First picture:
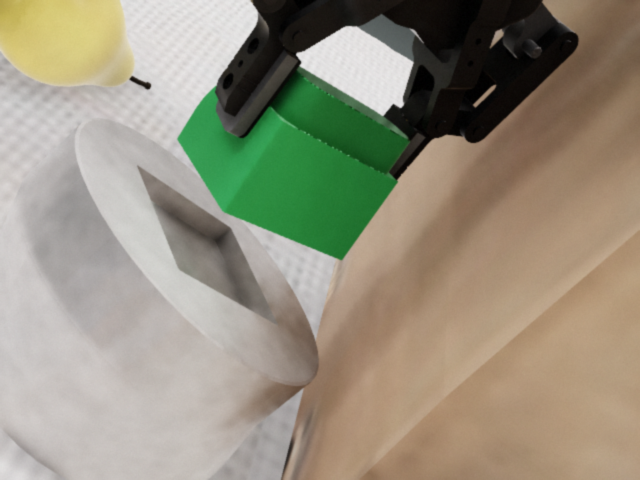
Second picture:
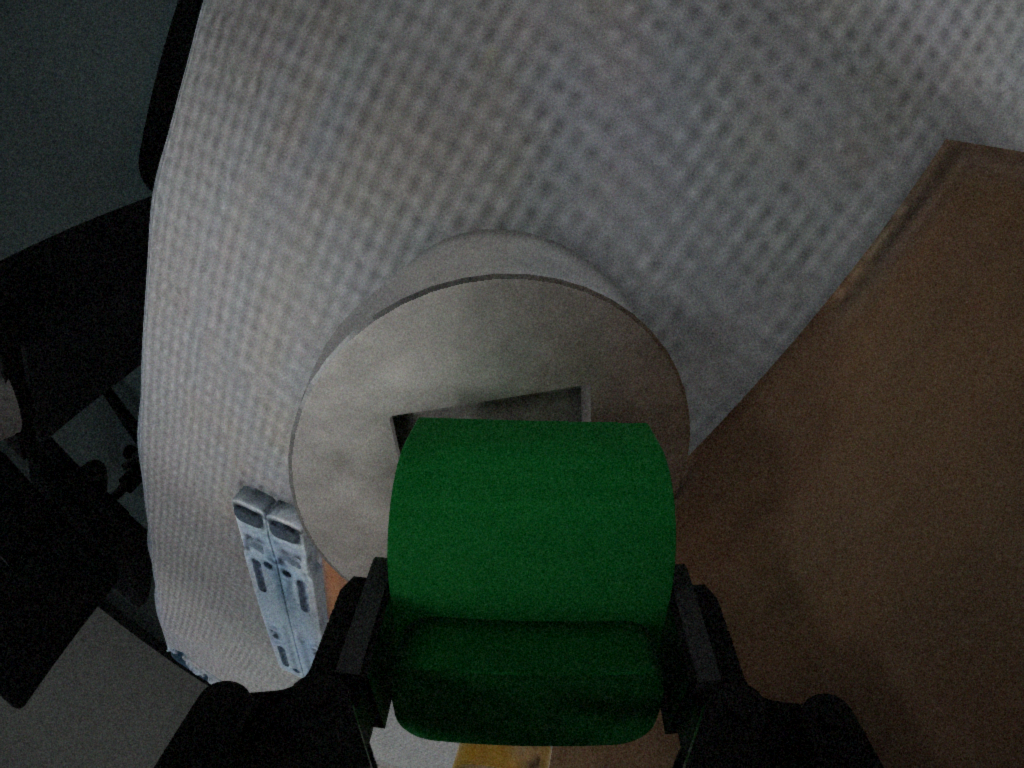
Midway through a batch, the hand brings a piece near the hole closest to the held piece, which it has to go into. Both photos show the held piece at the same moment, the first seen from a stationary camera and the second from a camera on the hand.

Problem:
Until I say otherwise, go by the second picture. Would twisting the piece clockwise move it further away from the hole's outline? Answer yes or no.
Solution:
Yes
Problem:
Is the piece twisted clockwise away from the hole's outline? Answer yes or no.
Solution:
Yes
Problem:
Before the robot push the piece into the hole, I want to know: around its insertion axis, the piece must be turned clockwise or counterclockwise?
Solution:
Counterclockwise
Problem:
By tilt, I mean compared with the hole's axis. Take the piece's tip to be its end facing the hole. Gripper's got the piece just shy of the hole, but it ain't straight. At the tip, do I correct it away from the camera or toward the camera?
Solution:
Toward
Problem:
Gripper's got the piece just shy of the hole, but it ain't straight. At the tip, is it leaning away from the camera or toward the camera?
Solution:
Away
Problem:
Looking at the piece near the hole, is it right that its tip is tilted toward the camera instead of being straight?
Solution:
No
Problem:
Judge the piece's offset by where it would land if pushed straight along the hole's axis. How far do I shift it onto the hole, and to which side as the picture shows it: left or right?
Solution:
5 mm to the left
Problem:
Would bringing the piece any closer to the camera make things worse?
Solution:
Yes
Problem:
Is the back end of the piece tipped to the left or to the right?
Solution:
left
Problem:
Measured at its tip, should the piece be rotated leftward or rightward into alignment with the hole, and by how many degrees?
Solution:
Leftward, 11°
